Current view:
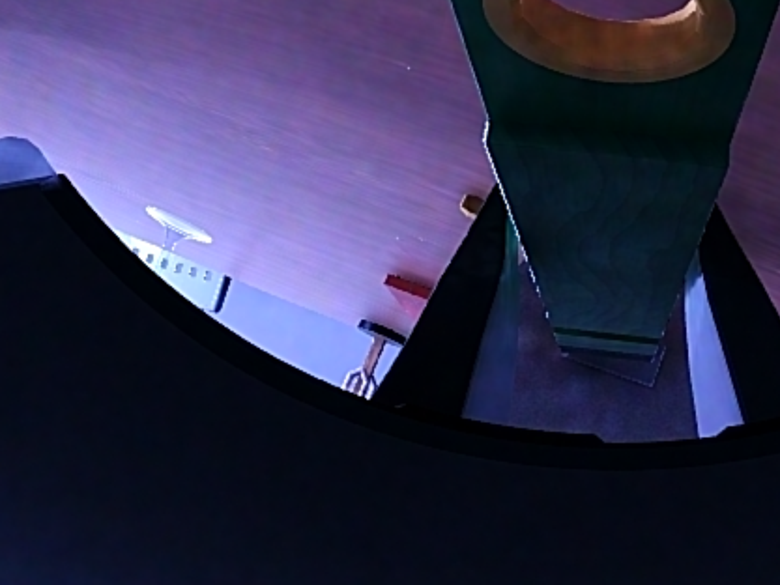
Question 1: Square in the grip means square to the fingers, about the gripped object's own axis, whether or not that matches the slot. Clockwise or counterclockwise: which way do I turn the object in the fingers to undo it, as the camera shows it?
counterclockwise

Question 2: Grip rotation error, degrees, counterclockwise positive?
-6°

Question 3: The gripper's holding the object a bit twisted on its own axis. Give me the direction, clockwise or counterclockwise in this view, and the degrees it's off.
Clockwise, 6°

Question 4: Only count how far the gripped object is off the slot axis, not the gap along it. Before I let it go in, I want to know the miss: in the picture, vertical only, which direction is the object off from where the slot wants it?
Up

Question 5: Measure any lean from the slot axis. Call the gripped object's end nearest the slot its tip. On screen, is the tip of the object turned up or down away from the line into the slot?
up

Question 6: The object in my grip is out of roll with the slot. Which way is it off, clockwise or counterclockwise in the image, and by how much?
Counterclockwise, by 13°.

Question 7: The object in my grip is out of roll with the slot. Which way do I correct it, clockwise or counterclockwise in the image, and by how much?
Clockwise, by 13°.

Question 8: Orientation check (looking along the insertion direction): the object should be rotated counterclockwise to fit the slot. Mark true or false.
False

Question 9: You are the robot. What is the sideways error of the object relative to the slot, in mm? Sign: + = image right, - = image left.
-2 mm

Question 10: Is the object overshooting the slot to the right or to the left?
left
